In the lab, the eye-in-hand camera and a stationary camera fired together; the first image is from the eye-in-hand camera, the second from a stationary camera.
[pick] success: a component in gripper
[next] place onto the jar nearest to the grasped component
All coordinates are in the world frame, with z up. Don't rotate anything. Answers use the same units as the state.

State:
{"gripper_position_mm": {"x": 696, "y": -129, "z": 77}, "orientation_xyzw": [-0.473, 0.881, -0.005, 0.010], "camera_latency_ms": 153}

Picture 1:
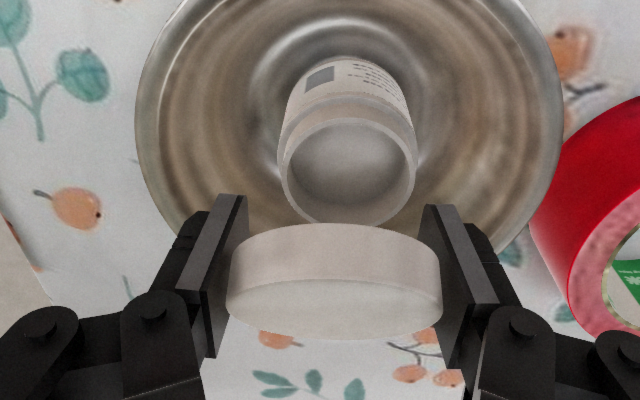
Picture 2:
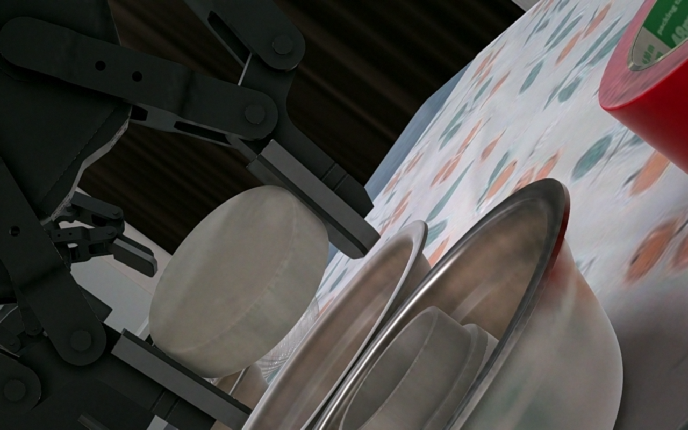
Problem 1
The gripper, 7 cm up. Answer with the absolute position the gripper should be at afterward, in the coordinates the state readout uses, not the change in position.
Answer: {"x": 696, "y": -129, "z": 147}

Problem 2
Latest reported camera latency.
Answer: 153 ms
